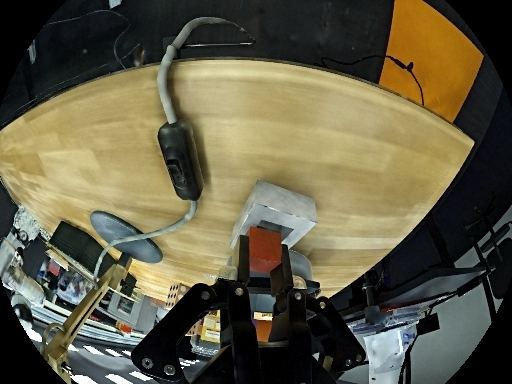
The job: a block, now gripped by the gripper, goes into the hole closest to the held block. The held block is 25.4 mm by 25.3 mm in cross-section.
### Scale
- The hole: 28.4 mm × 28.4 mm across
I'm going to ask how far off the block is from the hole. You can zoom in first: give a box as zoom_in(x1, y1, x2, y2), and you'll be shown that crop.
zoom_in(200, 190, 330, 320)
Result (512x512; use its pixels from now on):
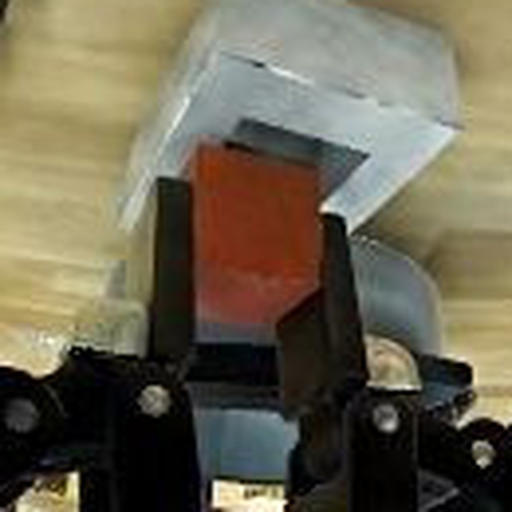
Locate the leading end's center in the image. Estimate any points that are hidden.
[237, 186]
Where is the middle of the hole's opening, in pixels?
[279, 171]
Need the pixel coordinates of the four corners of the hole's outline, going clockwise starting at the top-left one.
[241, 116], [372, 153], [310, 217], [193, 186]
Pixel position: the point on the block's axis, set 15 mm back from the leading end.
[234, 251]
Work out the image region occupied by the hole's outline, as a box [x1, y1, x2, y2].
[193, 116, 372, 217]
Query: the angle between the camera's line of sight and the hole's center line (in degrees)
56.5
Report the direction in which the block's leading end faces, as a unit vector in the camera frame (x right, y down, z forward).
[0.05, -0.71, 0.70]
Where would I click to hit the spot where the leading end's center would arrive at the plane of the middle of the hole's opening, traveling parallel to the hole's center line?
[239, 168]
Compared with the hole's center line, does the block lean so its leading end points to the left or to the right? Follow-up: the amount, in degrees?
2.4° left
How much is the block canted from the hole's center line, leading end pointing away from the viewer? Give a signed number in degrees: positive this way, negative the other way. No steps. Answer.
-1.4
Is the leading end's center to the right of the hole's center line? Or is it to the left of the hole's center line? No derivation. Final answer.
Left
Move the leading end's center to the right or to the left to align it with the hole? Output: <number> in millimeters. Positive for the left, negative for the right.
-8
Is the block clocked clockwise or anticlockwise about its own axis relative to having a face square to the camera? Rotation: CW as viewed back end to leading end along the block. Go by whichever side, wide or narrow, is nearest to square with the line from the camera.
Clockwise
